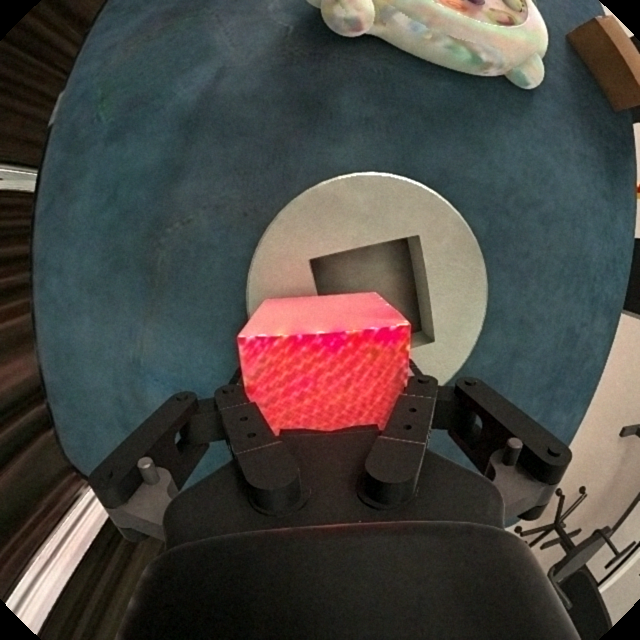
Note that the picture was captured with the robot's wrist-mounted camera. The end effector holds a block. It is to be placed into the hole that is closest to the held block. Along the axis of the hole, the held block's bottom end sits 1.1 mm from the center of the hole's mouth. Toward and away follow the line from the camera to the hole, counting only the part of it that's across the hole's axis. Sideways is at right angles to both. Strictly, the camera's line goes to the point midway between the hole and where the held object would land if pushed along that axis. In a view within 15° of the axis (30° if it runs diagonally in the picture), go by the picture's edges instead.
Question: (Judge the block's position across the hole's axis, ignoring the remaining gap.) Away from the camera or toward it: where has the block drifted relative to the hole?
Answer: Away from it

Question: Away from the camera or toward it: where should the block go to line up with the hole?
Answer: Toward it

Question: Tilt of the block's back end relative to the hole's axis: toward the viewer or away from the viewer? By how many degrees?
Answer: 0°

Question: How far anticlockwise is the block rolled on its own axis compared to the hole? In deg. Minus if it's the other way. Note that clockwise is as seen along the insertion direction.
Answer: -10

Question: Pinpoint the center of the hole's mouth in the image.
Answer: [376, 303]

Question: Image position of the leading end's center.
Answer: [323, 349]

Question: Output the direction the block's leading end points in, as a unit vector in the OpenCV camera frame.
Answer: [-0.01, -0.26, 0.97]

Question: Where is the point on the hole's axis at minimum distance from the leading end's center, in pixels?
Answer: [376, 303]

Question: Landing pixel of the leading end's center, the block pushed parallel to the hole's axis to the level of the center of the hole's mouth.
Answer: [323, 348]
